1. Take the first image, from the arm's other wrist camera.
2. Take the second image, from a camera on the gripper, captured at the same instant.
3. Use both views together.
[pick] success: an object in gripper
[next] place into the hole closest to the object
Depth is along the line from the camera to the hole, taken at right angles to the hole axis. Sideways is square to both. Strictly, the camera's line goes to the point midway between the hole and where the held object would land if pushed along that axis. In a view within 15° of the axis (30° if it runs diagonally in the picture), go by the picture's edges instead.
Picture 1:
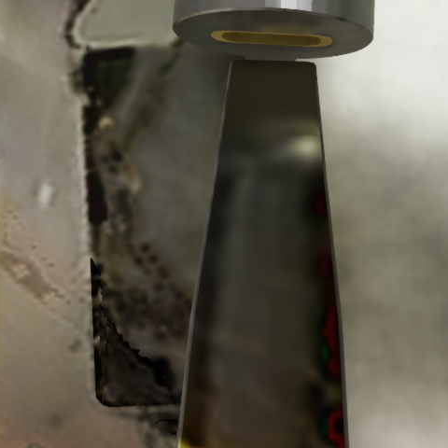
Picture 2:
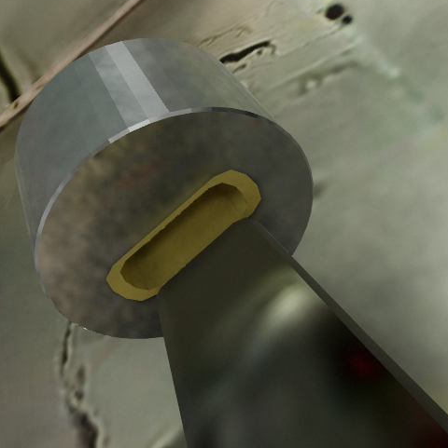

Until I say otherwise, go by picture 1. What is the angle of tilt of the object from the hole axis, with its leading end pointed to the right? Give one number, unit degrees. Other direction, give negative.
-2

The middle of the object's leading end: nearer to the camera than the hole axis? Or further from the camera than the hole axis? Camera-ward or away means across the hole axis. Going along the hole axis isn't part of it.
Further

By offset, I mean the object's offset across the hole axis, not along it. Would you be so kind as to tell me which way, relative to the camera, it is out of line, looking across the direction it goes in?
Away from the camera

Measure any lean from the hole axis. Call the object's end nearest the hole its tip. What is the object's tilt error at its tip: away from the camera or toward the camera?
The tip is off by 9° away from the camera.

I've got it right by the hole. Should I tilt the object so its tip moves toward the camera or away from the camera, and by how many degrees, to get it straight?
Tip toward the camera, 9°

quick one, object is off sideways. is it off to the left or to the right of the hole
to the right

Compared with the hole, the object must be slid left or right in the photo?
Left

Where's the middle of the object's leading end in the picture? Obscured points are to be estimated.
(272, 65)

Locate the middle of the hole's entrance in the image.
(271, 38)

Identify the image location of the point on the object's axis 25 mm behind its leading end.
(270, 141)

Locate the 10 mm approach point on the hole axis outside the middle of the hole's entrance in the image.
(269, 69)

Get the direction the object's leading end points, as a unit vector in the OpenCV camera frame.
[0.05, -0.96, 0.27]

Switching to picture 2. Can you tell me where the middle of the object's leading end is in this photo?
(211, 268)

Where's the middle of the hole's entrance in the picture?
(184, 238)

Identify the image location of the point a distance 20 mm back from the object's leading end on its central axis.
(245, 332)

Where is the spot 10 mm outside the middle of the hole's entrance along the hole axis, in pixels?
(200, 270)

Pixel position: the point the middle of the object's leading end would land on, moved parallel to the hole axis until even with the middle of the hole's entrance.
(198, 244)

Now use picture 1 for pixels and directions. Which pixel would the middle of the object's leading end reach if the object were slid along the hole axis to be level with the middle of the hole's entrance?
(274, 42)

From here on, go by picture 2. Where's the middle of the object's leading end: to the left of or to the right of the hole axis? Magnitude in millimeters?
2.2 mm right

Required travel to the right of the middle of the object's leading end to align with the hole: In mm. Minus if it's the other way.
-2.2

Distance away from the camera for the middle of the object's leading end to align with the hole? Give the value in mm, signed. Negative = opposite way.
-3.6

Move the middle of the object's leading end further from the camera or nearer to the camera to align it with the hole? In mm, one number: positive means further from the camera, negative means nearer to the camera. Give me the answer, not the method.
-3.6
